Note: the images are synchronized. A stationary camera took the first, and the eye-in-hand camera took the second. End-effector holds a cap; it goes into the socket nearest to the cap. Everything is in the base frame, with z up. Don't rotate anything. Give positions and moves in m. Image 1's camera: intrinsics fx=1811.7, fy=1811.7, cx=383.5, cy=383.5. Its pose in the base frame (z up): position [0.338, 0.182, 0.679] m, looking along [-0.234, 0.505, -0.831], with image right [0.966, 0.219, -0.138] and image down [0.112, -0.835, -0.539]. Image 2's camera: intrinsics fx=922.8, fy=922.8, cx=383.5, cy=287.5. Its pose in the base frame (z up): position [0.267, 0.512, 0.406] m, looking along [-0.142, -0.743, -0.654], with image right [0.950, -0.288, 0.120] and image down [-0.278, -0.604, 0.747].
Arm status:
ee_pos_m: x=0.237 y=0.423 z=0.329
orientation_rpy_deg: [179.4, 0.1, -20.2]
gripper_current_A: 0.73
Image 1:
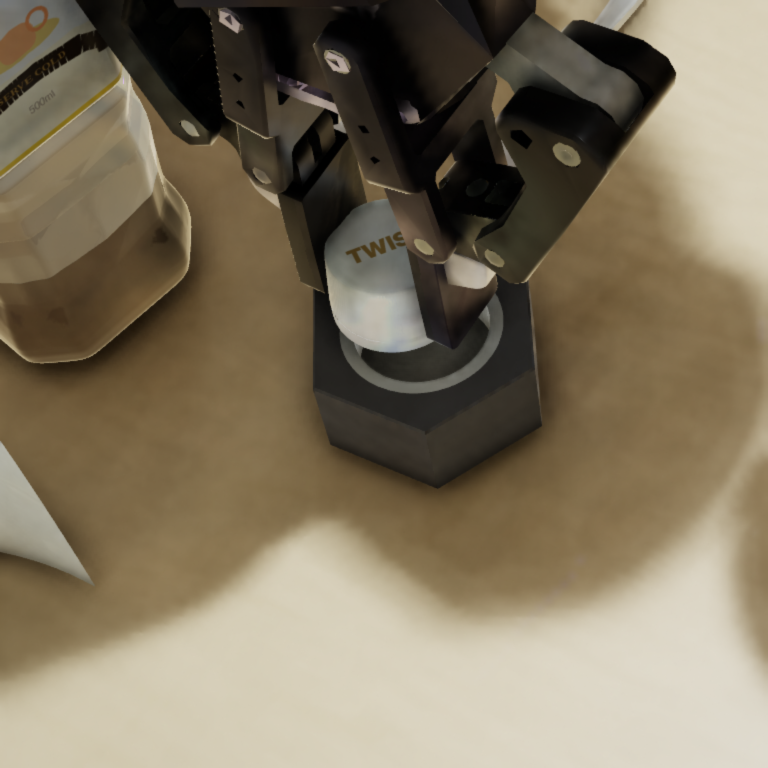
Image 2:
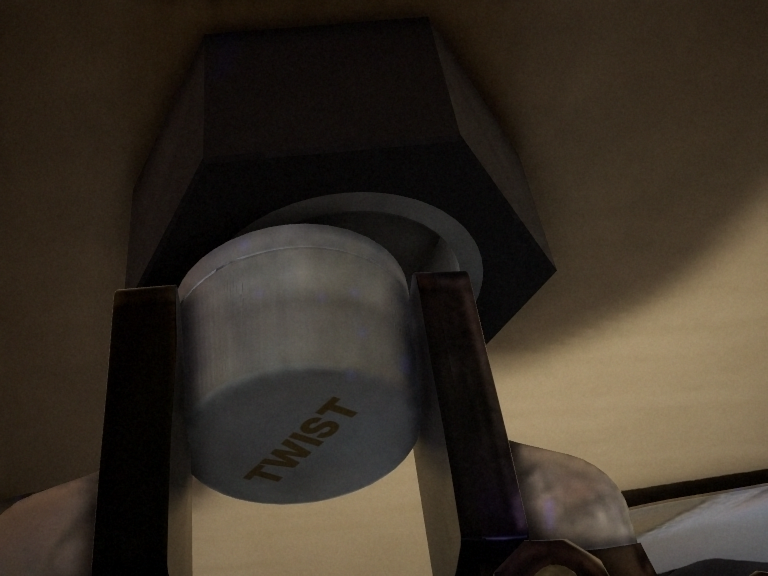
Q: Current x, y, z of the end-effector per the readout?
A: x=0.237 y=0.423 z=0.329
